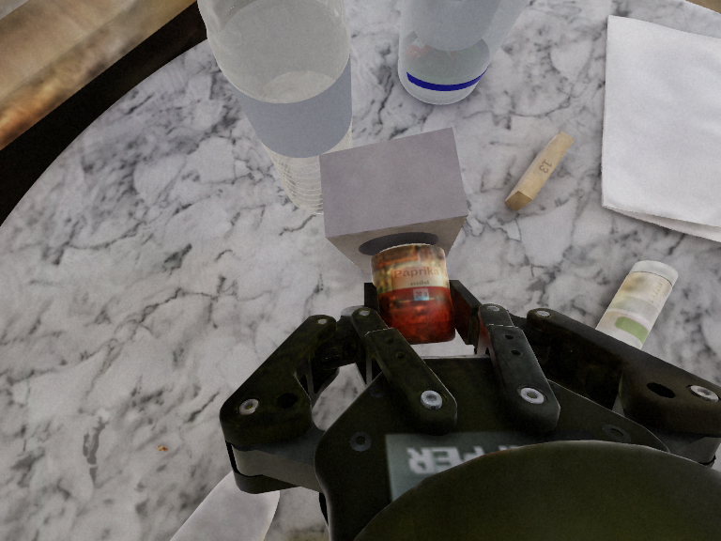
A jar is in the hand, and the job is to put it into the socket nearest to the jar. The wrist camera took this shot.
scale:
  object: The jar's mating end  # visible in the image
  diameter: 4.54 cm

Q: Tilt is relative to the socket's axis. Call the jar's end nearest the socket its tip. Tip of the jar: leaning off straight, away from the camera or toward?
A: Away
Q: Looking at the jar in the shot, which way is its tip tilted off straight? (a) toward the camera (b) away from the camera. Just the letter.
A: b
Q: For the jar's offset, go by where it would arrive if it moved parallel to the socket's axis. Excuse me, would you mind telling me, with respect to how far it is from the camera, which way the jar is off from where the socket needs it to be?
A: Too far from the camera
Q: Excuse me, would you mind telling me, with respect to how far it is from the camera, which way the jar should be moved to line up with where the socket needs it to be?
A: Nearer the camera
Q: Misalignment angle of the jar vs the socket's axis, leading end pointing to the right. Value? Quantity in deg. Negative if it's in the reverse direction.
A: 0
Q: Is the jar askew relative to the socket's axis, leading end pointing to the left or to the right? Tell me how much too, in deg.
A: 0°
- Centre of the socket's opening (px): (398, 245)
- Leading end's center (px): (405, 253)
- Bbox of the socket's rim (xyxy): [358, 232, 439, 256]
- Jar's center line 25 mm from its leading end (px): (411, 292)
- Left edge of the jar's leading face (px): (374, 257)
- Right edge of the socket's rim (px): (439, 239)
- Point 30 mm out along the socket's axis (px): (404, 297)
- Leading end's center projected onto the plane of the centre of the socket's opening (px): (405, 250)
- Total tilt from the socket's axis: 4°
